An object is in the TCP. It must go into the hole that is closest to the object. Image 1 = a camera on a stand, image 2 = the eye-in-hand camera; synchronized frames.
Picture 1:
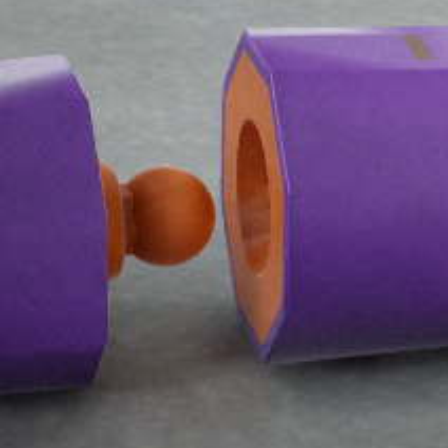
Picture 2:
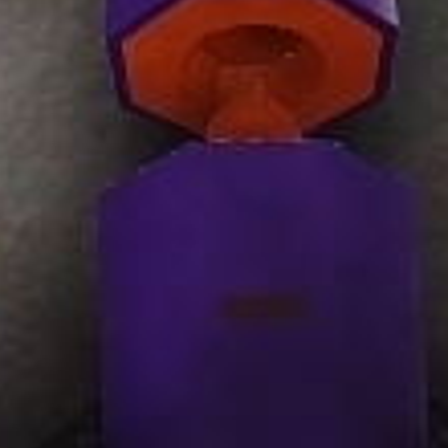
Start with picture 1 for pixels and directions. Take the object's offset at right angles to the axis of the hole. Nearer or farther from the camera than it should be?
farther

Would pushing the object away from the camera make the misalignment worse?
Yes

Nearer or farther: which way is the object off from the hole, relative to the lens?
Farther

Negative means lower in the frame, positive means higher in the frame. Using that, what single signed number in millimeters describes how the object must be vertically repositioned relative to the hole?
+1.4 mm
